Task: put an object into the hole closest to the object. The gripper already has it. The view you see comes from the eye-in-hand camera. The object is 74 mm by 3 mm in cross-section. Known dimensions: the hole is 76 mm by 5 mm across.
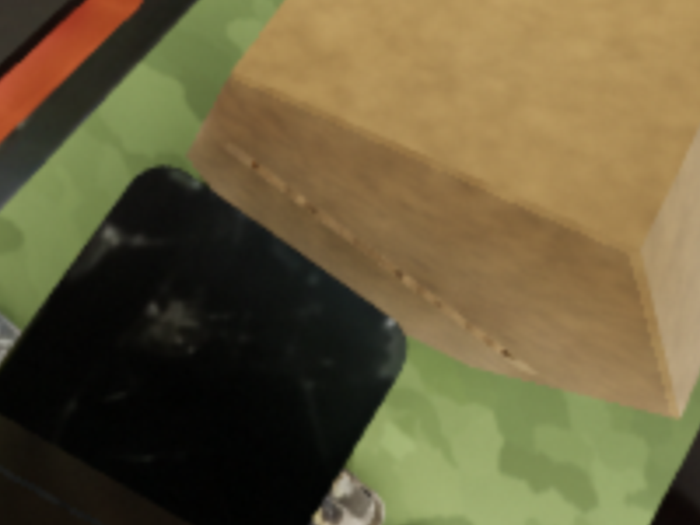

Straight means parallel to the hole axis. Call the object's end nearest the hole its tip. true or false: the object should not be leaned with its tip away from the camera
false
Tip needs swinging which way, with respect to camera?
Away from the camera.
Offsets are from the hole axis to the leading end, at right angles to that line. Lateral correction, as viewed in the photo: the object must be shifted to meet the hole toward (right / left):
Right
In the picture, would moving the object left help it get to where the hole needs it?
No
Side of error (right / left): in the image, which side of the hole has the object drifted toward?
Left
